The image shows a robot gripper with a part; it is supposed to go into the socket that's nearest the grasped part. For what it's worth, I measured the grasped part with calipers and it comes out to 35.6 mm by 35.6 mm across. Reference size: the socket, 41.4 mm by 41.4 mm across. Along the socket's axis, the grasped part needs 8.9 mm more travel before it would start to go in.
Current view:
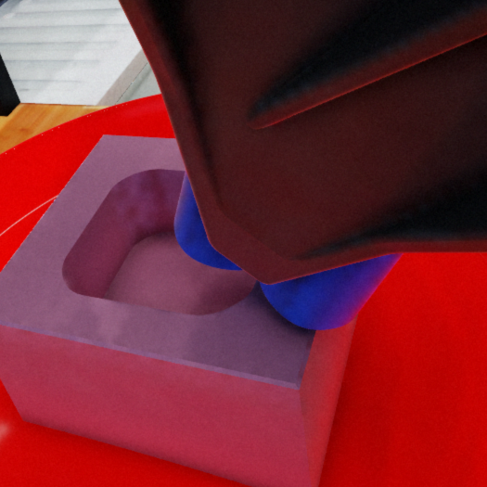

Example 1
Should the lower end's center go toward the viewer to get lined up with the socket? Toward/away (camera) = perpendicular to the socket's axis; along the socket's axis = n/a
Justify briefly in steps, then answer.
Lower end at (289, 222), socket at (173, 232)
Gap along the axis ≈ 8.9 mm
Pushed straight in, it lands at (293, 257)
Its miss has a component of 45.5 px toward the viewer
Scale that way ≈ 3.39 px/mm
Offset = 45.5 / 3.39 = 13.4 mm
=> No
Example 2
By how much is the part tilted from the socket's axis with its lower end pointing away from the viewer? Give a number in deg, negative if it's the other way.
17
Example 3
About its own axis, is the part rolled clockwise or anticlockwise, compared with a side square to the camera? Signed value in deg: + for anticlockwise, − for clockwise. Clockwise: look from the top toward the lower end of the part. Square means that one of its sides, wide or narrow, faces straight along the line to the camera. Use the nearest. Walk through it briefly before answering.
Across its lower end, its midline runs from (207, 174) to (379, 276)
Square to the camera, that would run from (201, 182) to (383, 266)
So it's rolled about 8° clockwise
=> -8
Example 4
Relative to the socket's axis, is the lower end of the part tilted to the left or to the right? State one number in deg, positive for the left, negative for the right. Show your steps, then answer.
Lower end at (289, 222)
10 mm back along its center line: (304, 190)
If it were straight, that would be at (284, 179)
The difference has a component of 17.1 px to the right
At about 5.94 px/mm, that's 17.1 / 5.94 = 2.9 mm
Its top leans asin(2.9 / 10) = 17° that way, so its lower end points to the left
=> 17
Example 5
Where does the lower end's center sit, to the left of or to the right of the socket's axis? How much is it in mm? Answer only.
Right, 22.3 mm
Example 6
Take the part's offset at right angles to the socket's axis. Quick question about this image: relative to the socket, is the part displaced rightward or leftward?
It's displaced rightward.
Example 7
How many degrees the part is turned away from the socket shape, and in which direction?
13° clockwise
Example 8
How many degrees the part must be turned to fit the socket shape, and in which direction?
13° counterclockwise
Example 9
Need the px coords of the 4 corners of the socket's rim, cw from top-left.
(126, 166), (295, 179), (239, 323), (44, 288)
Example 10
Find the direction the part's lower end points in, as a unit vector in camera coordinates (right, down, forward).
[-0.08, 0.60, 0.80]
